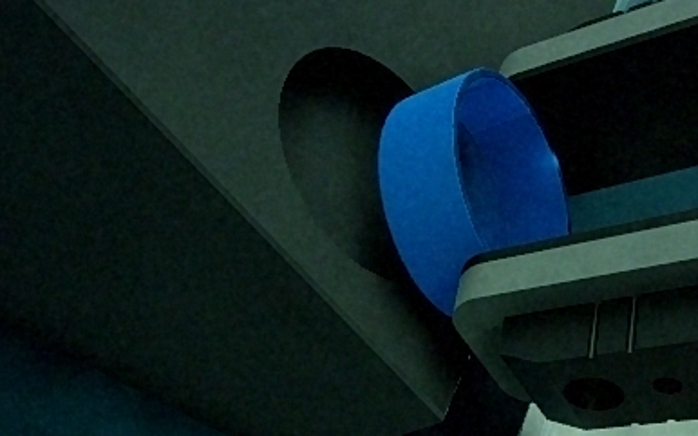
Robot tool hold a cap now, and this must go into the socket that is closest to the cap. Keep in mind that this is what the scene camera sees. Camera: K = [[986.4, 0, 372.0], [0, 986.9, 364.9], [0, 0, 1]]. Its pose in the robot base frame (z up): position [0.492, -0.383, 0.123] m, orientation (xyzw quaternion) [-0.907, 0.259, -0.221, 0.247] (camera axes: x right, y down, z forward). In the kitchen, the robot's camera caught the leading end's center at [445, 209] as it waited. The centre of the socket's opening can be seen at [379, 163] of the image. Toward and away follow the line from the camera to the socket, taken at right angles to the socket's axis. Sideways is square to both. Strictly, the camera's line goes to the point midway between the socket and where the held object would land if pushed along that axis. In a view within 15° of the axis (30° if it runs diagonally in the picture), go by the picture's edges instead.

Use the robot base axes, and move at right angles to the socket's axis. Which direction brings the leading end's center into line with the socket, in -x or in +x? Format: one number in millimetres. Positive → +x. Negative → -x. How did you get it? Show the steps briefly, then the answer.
Move down in the image ≈ -9.4 mm, along [0.14, -0.88, -0.45]
Move away from the camera ≈ -2.8 mm, along [0.96, 0.24, -0.17]
x: -9.4 × 0.14 + -2.8 × 0.96 = -4.0 mm
Answer: -4.0
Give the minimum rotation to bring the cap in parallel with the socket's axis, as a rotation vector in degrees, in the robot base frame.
[-8, -8, -1]
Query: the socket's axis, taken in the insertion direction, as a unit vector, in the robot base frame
[-0.26, 0.41, -0.88]
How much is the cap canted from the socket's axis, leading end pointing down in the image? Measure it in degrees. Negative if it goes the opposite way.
-9
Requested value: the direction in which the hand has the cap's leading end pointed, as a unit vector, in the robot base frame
[-0.38, 0.51, -0.77]
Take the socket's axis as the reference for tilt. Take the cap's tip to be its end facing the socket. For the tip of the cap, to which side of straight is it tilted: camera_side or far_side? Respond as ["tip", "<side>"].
["tip", "camera_side"]
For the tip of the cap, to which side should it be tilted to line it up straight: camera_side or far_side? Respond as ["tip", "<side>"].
["tip", "far_side"]
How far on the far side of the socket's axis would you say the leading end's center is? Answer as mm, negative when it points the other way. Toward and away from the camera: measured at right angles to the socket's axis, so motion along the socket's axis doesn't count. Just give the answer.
2.8
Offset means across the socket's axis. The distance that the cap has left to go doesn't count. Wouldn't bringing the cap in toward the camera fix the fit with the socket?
Yes
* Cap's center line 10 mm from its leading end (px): [512, 187]
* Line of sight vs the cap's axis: 62 degrees
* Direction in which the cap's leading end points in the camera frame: [-0.80, 0.19, 0.57]
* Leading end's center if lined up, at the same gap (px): [398, 151]
